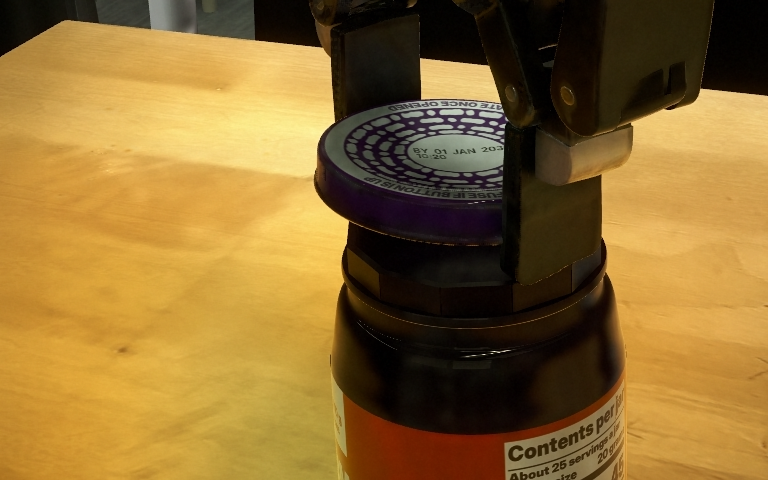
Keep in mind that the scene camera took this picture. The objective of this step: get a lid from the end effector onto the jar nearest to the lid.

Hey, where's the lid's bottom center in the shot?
(457, 185)
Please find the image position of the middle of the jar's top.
(472, 225)
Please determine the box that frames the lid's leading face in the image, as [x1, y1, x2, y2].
[314, 132, 601, 246]
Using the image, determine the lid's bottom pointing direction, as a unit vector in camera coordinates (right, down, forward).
[-0.03, 0.90, 0.43]
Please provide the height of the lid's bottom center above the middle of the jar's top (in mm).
7
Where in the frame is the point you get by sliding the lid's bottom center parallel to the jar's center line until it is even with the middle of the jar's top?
(458, 213)
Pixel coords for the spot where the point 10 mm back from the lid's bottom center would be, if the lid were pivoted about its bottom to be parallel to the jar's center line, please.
(455, 146)
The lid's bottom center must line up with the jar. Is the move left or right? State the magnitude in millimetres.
3 mm right
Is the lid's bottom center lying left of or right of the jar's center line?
Left
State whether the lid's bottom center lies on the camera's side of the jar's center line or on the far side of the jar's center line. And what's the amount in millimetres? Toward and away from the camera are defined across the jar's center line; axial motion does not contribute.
6 mm to the far side
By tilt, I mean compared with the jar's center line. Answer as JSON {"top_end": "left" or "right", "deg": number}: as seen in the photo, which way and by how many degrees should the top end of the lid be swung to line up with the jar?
{"top_end": "left", "deg": 5}
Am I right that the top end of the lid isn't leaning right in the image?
No
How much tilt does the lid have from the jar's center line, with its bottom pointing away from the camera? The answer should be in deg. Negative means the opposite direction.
-2
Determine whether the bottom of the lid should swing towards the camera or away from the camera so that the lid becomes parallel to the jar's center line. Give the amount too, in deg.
2 deg away
